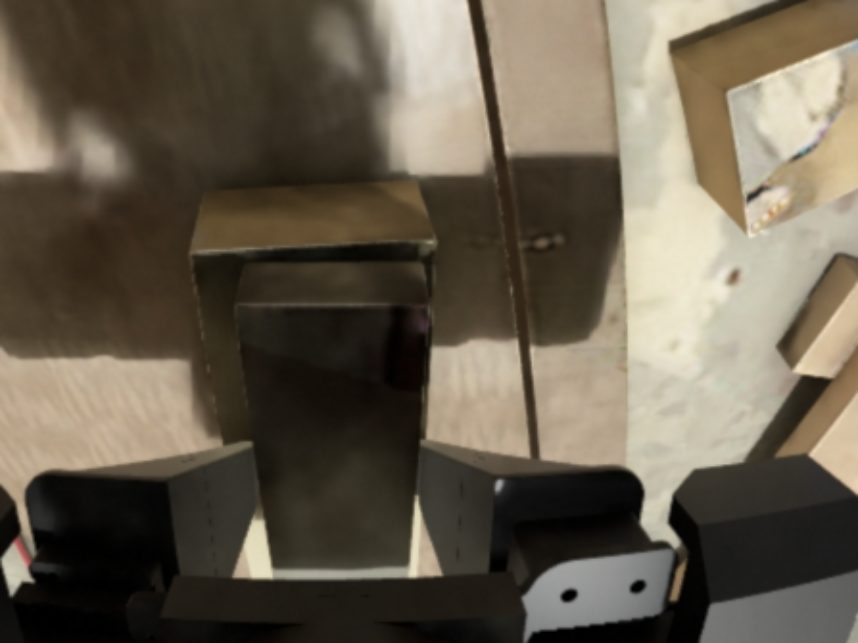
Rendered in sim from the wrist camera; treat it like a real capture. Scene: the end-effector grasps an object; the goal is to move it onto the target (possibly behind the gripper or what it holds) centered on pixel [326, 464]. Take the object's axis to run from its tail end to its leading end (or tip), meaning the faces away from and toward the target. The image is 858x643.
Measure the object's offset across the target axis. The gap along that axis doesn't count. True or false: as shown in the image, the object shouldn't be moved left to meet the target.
False
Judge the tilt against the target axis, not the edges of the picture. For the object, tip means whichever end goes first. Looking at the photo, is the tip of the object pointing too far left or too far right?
It's pointing too far right.
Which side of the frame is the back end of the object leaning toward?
Left
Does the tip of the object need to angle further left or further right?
Further left
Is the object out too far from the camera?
No
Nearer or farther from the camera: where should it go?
farther
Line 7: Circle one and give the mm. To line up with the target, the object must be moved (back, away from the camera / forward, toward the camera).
Back, away from the camera, 18.1 mm
